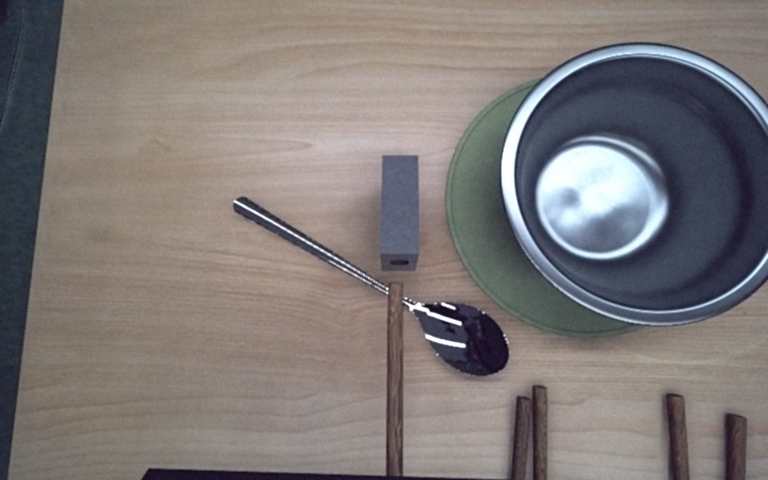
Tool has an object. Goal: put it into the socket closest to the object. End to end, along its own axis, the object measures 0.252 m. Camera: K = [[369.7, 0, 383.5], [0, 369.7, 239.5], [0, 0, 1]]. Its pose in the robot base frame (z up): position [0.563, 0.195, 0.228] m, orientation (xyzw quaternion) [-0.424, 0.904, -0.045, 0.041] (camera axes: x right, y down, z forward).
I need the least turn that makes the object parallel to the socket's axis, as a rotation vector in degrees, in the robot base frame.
[-4, -5, 0]
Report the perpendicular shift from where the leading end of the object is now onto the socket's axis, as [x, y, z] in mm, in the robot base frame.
[-1.1, -1.3, -0.2]
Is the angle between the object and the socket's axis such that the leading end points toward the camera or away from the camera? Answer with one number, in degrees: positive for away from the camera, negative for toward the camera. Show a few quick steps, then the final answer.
If it were straight, the object would be seen about 76° from end-on
It's seen about 70° from end-on
Its tail end leans 76 - 70 = 6° toward the camera, so its leading end points away from the camera
Answer: 6
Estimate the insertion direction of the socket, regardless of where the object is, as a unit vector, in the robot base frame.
[0.74, -0.63, -0.24]
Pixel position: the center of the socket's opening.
[399, 262]
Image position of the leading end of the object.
[395, 283]
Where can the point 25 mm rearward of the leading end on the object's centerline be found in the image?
[395, 336]
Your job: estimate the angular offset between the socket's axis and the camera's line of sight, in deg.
73
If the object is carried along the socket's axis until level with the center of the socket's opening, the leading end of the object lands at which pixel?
[395, 262]
